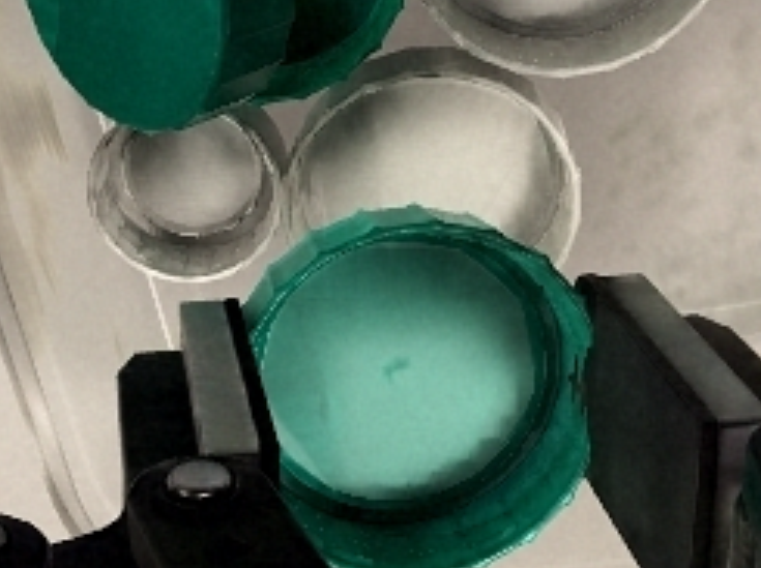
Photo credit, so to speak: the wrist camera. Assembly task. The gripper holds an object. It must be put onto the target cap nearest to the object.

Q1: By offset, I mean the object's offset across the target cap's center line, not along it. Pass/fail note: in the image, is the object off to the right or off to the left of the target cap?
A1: Off to the left
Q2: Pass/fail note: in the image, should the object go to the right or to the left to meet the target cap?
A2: To the right
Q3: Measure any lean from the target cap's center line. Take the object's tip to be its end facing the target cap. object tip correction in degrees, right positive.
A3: 11.7
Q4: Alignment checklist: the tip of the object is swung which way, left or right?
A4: left
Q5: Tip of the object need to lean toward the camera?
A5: Yes
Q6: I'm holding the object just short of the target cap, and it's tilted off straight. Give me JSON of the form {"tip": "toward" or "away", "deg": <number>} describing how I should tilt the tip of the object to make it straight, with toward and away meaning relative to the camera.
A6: {"tip": "toward", "deg": 10.5}
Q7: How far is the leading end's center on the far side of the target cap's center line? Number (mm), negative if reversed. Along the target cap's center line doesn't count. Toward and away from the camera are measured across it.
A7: 2.0
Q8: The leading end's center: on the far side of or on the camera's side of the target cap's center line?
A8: Far side
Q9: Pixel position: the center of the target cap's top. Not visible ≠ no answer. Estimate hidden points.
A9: (428, 209)
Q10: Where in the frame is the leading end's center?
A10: (396, 371)
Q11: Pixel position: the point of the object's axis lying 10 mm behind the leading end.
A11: (414, 403)
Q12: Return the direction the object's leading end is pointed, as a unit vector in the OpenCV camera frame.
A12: [-0.01, -0.28, 0.96]
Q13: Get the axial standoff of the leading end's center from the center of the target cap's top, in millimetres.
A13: 39.7 mm
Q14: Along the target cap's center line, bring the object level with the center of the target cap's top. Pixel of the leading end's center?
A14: (400, 223)
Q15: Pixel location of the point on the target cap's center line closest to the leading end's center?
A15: (430, 356)
